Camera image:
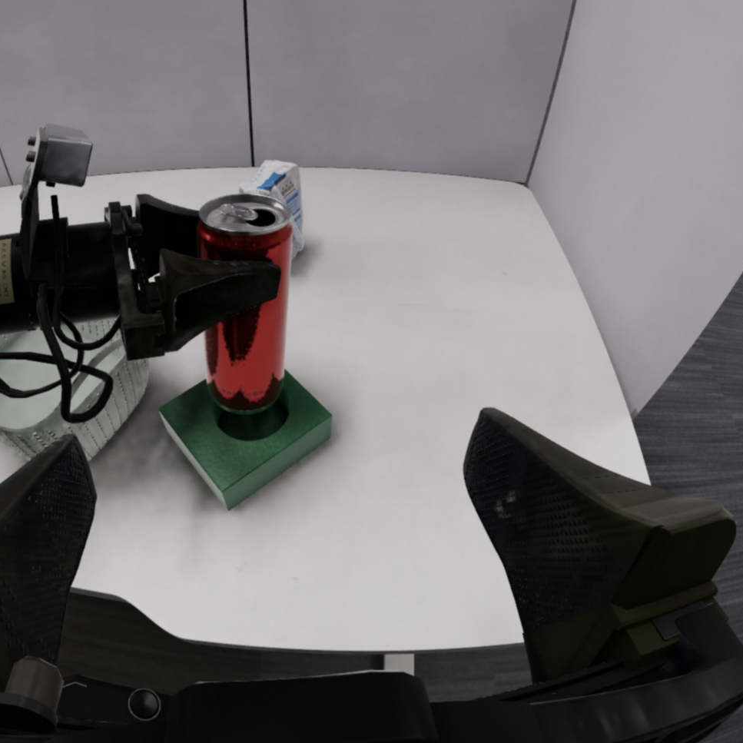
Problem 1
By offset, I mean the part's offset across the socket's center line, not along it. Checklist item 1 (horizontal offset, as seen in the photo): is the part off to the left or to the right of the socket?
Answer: Left

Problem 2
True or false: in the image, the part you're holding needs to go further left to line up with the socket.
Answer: False

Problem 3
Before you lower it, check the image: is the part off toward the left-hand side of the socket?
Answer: Yes

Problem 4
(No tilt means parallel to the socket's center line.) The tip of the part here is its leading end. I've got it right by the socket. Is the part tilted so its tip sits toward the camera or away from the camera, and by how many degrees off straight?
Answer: Tip toward the camera, 8°

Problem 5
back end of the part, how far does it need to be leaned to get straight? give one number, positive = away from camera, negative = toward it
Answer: -8°

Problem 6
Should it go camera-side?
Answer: Yes.

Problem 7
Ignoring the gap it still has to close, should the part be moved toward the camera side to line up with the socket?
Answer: Yes

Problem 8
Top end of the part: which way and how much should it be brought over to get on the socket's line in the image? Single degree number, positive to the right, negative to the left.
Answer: -6°
